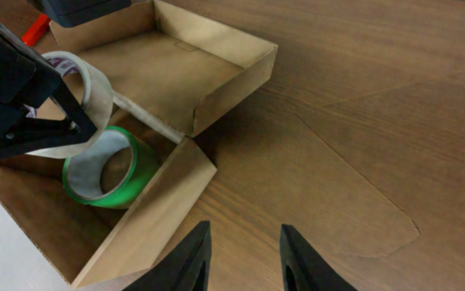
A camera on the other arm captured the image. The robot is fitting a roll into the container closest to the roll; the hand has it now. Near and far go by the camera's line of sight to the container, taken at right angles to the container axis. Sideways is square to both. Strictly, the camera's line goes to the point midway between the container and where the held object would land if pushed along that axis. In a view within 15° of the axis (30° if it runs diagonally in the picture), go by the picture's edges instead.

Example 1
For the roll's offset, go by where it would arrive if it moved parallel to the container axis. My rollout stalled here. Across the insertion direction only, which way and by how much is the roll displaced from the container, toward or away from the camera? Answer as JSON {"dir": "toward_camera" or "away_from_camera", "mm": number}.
{"dir": "away_from_camera", "mm": 13}
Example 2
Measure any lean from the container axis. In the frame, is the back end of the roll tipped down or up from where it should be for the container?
down
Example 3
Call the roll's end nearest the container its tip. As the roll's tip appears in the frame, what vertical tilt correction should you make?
Tip tilted down
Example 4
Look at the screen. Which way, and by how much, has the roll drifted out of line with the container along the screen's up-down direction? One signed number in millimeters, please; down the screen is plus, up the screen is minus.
-30 mm
